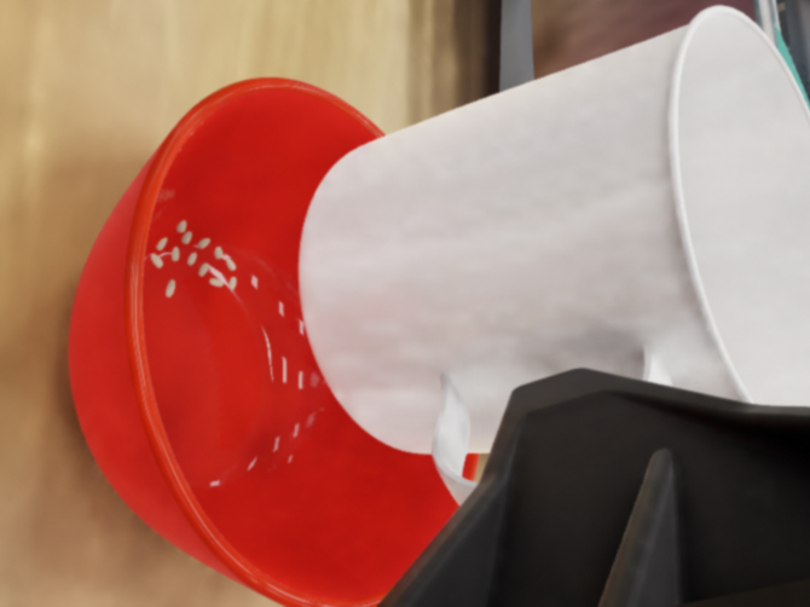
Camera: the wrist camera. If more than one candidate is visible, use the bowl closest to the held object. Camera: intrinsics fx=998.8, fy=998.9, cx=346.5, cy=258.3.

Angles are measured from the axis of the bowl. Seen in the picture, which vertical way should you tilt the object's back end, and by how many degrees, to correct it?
Up, 2°
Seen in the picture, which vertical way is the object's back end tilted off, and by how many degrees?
Down, 2°
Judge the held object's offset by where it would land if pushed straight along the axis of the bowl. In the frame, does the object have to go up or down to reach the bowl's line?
It has to go down in the frame.
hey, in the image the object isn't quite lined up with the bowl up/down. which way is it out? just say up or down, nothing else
up
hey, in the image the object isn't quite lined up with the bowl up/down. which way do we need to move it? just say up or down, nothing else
down
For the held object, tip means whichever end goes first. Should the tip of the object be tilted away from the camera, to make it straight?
No
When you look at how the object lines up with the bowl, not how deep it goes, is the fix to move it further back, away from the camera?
No
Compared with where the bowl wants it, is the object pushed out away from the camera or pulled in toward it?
Pushed out
